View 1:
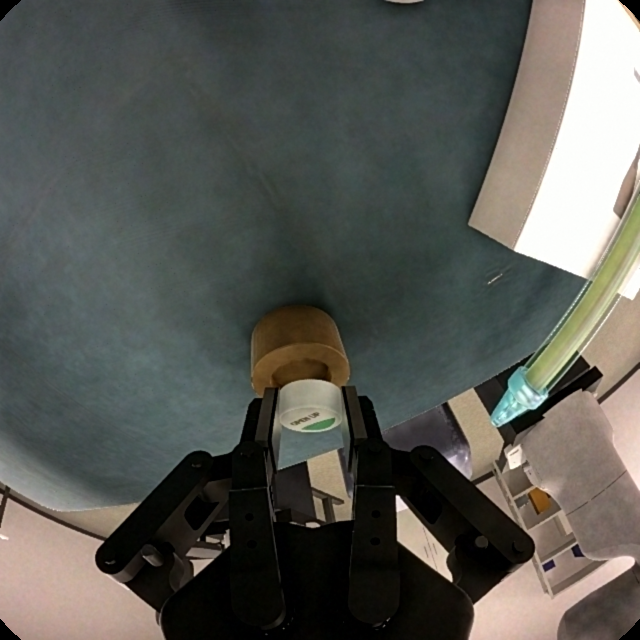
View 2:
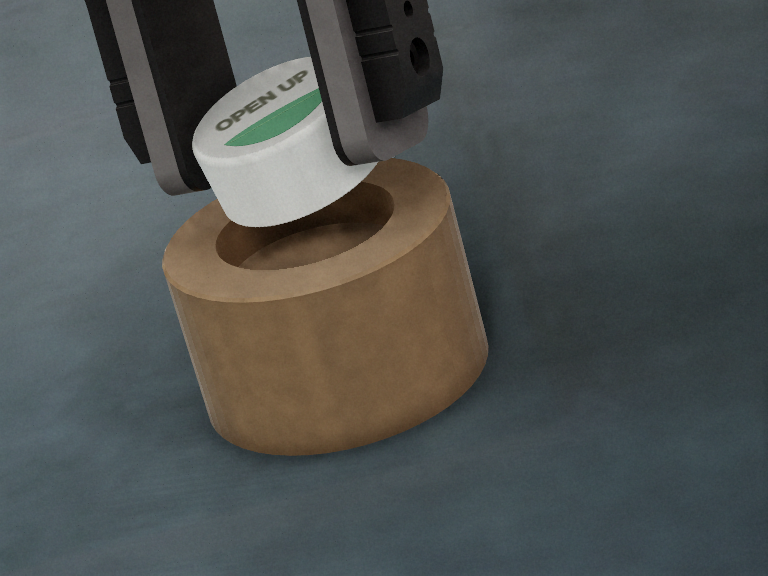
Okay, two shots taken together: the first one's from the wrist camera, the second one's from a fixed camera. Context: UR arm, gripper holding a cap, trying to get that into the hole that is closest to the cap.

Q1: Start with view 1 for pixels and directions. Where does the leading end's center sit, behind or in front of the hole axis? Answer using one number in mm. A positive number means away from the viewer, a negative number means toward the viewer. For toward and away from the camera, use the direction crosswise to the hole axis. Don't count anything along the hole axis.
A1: 1
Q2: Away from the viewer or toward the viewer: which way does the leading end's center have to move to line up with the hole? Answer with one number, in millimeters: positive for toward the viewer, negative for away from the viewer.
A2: 1
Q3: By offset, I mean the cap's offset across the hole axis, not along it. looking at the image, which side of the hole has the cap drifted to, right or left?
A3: right
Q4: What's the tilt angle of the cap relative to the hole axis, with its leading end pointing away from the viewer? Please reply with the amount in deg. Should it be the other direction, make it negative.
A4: -8
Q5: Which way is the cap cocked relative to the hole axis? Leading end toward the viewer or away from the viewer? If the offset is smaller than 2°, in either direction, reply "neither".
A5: Toward
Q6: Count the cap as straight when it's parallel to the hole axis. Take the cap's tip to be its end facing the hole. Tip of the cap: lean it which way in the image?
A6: Left
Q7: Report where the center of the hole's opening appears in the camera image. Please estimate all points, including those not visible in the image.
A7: (301, 380)
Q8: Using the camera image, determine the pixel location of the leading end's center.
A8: (310, 395)
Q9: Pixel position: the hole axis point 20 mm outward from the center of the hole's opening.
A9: (306, 411)
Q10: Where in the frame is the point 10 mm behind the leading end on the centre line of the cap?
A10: (310, 413)
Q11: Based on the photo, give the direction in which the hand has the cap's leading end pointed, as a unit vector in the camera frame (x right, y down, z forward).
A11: [-0.02, -0.73, 0.68]
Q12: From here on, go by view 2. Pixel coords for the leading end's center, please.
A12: (305, 171)
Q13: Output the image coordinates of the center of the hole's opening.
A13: (304, 224)
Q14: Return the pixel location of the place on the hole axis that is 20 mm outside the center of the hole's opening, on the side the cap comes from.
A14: (275, 121)
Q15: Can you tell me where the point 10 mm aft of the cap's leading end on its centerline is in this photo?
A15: (280, 124)
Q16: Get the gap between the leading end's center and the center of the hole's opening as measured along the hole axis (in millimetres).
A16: 10
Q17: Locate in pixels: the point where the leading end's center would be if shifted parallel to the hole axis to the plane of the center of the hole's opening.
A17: (320, 224)
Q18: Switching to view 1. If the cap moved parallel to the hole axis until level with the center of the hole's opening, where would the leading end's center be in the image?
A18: (307, 379)
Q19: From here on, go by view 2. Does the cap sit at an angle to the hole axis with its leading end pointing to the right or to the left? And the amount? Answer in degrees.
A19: 11° right
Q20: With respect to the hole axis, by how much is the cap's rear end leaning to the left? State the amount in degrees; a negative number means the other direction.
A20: 11
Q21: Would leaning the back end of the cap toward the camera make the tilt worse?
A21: Yes
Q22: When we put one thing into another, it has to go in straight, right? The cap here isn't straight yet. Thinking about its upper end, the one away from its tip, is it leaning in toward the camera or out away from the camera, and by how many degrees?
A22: In toward the camera, 3 degrees.
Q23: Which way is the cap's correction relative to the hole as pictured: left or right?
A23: Left
